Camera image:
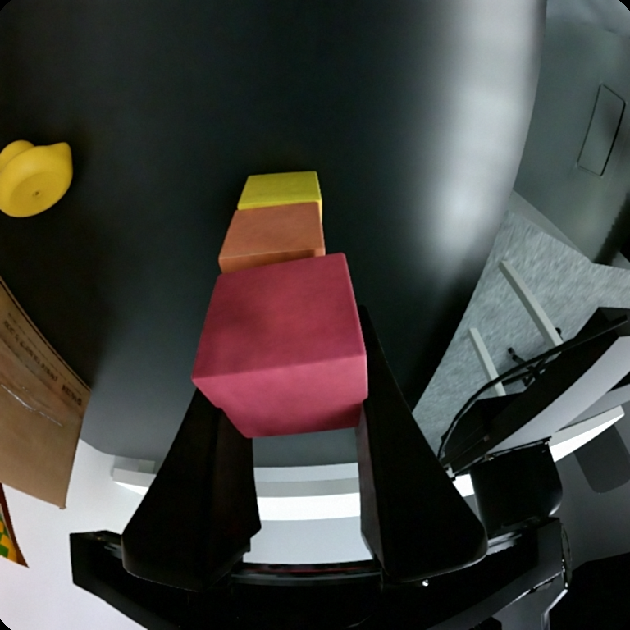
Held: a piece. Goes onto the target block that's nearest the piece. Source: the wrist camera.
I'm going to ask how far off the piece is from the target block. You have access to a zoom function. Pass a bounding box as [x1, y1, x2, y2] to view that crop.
[180, 190, 490, 500]
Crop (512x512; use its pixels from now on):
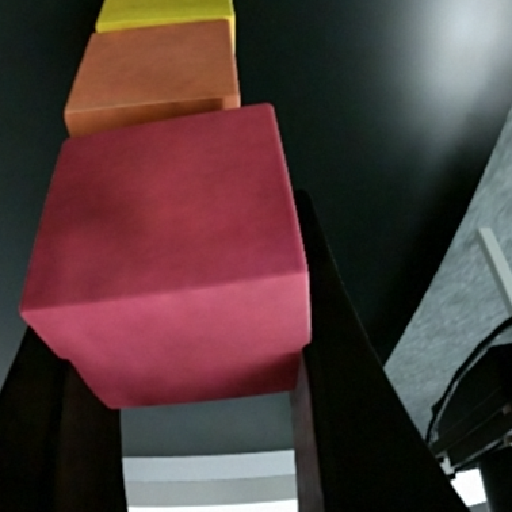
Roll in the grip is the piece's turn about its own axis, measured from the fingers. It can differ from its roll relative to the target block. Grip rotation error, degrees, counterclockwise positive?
+6°
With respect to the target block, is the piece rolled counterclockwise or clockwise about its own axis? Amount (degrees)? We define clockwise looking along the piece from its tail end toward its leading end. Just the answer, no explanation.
6 deg counterclockwise
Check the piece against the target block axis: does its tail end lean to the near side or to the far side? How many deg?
0 deg
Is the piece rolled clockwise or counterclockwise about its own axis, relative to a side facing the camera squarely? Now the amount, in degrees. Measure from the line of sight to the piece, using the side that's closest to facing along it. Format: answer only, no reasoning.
13 deg counterclockwise
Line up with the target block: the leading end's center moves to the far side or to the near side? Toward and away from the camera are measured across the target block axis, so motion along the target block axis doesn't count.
far side
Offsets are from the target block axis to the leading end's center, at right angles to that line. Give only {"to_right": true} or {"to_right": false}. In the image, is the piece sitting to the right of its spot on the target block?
{"to_right": true}
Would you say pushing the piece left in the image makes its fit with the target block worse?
No
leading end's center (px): (185,190)
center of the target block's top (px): (161,171)
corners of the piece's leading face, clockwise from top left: (61,137), (271,99), (287,235), (122,258)
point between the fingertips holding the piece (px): (190,222)
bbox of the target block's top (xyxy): [59, 94, 246, 232]
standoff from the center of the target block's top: 11 mm
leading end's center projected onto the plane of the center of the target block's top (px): (185,152)
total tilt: 1 deg
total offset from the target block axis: 7 mm
